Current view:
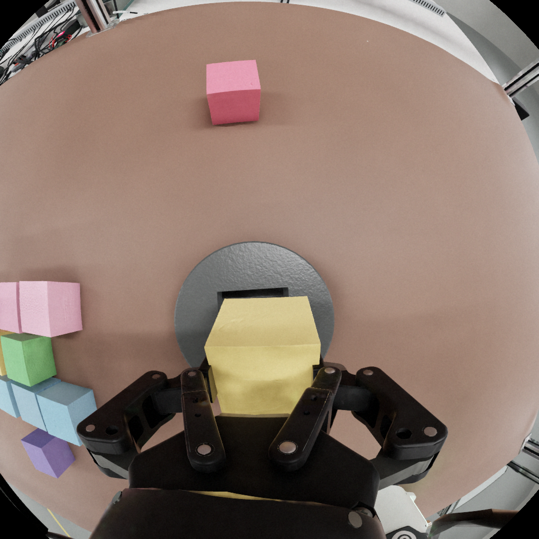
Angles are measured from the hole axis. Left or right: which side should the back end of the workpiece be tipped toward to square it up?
Right

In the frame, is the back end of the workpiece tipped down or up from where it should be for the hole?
down

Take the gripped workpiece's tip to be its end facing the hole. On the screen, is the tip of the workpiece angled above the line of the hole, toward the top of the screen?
Yes

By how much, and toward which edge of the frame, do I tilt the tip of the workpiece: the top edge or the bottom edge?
23° toward the bottom edge

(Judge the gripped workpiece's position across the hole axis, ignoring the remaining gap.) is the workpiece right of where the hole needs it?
yes
